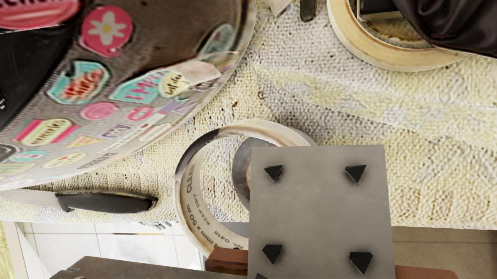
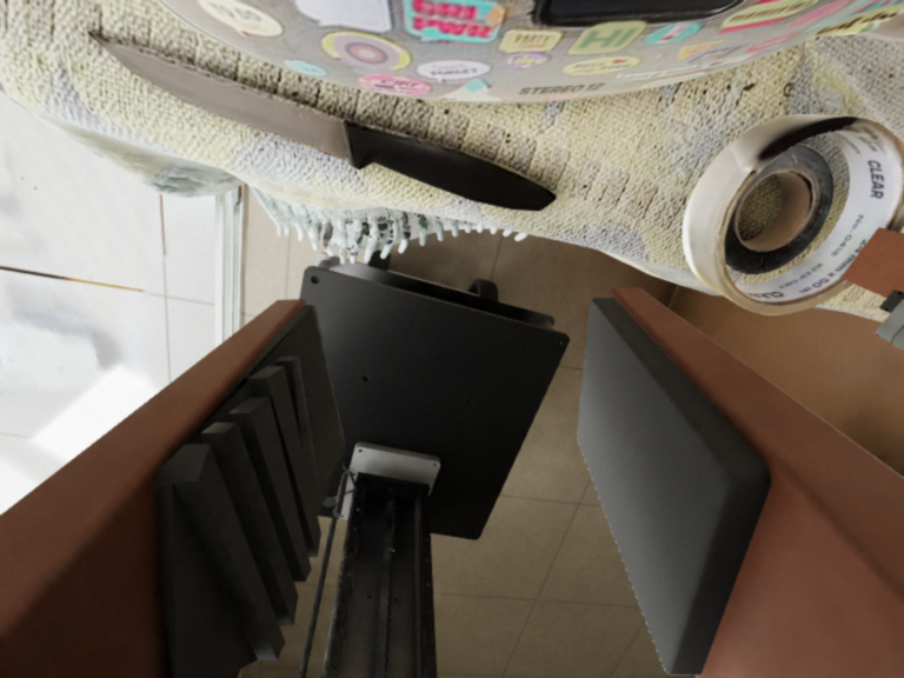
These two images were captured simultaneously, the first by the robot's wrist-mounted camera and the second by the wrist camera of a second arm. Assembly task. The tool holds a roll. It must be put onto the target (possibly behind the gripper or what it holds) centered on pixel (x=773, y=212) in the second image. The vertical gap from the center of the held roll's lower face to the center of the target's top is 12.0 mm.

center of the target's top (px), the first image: (276, 178)
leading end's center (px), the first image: (254, 185)
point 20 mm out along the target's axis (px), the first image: (270, 187)
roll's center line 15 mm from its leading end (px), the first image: (249, 193)
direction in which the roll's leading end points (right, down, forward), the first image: [0.27, -0.18, 0.95]
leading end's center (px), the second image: (769, 211)
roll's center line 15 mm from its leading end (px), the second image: (791, 217)
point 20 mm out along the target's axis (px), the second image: (803, 218)
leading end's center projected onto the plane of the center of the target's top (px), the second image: (753, 208)
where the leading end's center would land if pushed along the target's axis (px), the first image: (259, 180)
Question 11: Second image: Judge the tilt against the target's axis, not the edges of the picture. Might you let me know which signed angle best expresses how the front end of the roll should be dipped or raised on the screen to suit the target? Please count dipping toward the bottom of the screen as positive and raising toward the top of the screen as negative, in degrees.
+3°
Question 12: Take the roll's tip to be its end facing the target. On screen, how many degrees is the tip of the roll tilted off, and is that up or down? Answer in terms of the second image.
3°, up
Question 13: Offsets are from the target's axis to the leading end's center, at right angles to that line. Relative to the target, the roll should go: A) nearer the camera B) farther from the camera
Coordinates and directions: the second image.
B
